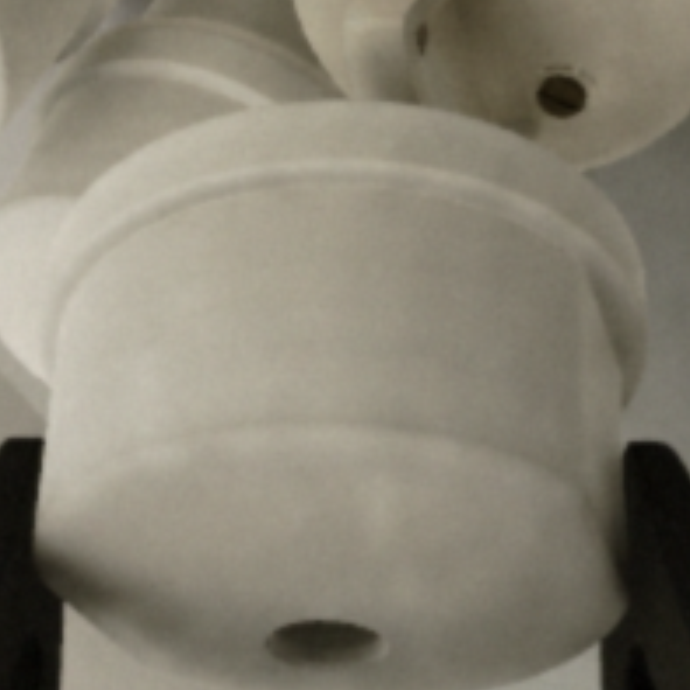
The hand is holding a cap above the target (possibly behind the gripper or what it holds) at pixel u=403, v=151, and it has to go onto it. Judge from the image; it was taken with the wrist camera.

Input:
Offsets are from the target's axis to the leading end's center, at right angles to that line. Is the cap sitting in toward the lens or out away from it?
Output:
out
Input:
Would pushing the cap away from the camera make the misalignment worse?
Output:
Yes
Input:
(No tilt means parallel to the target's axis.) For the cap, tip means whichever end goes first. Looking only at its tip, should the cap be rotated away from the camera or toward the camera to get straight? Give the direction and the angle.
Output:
Toward the camera, 3.6°
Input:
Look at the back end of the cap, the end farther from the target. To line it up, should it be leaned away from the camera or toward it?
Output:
Away
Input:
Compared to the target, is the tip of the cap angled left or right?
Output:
Left.
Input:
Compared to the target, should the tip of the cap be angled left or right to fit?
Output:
Right.
